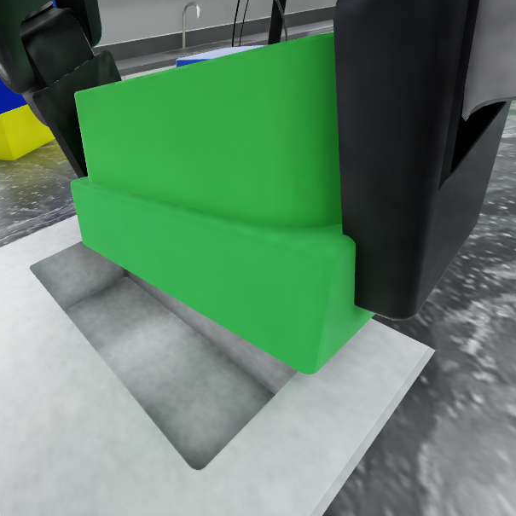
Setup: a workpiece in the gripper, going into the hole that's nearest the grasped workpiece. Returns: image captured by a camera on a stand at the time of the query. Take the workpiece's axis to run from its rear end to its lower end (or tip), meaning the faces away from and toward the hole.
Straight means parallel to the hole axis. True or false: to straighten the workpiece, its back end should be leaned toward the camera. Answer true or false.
true
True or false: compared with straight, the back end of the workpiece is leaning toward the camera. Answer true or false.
false
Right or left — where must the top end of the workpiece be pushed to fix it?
It must be pushed to the right.
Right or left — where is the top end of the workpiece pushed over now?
It is pushed over to the left.
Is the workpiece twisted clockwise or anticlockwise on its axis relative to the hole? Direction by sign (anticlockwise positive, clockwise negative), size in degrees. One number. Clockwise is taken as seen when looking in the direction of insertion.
0
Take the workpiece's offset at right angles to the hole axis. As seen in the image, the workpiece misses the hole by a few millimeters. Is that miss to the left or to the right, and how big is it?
To the right, 14.5 mm
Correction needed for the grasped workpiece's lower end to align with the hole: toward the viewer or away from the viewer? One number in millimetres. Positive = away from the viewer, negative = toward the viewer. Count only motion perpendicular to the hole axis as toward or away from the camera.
-5.5
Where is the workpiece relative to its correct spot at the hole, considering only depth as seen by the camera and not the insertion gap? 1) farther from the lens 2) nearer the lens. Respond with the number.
1
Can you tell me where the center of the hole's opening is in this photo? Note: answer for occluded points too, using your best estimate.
[141, 298]
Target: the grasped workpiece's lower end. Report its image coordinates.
[203, 258]
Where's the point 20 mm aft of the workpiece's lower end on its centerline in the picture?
[201, 172]
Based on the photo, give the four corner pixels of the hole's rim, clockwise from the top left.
[27, 266], [118, 223], [321, 347], [196, 475]
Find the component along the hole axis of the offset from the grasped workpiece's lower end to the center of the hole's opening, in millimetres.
7.3 mm
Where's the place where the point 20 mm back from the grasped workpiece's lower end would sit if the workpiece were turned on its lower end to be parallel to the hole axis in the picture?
[207, 177]
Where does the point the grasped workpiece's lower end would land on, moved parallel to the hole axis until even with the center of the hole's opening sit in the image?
[202, 282]
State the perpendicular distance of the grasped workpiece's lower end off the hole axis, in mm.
15.5 mm
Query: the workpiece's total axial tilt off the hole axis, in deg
10 degrees
